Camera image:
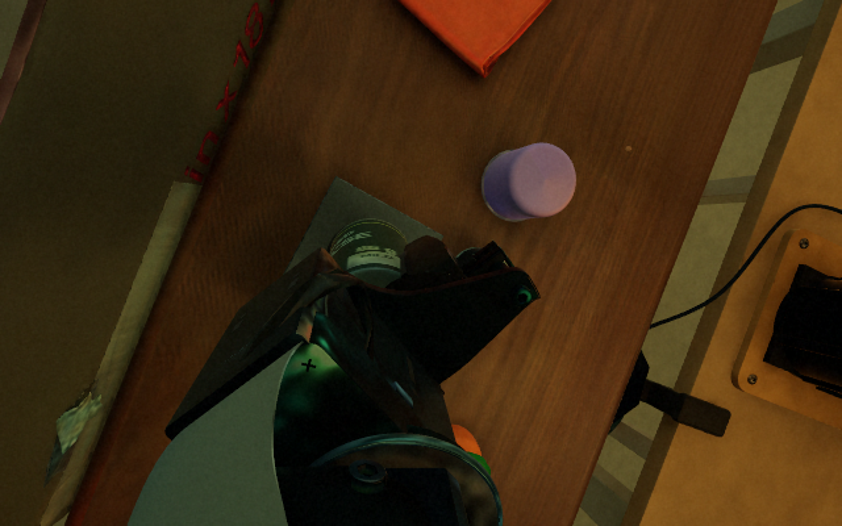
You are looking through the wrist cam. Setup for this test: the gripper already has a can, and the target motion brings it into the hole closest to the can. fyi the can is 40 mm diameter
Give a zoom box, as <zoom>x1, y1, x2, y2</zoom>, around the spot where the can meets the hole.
<zoom>290, 180, 430, 320</zoom>
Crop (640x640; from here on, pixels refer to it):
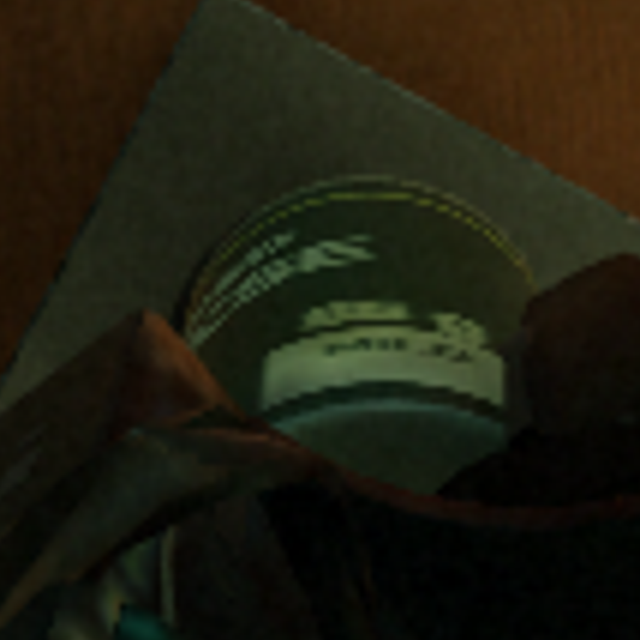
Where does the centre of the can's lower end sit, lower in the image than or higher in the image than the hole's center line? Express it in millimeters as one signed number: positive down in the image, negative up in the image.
-2.0
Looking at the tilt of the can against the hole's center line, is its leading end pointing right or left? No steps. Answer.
right
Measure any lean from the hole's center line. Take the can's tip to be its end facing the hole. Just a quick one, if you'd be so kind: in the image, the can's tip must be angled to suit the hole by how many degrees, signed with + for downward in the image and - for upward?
+13.6°
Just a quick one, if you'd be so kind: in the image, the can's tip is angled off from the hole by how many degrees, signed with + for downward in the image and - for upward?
-13.6°
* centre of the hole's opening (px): (339, 361)
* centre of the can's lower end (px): (369, 356)
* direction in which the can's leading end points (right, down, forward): [-0.12, -0.31, 0.94]
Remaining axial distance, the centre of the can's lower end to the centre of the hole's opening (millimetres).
Can't tell exactly from nearly end-on: probably 18 to 45 mm. A side view would settle it.
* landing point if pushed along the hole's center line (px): (345, 344)
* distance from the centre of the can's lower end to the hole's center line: 2.2 mm
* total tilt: 14.8°
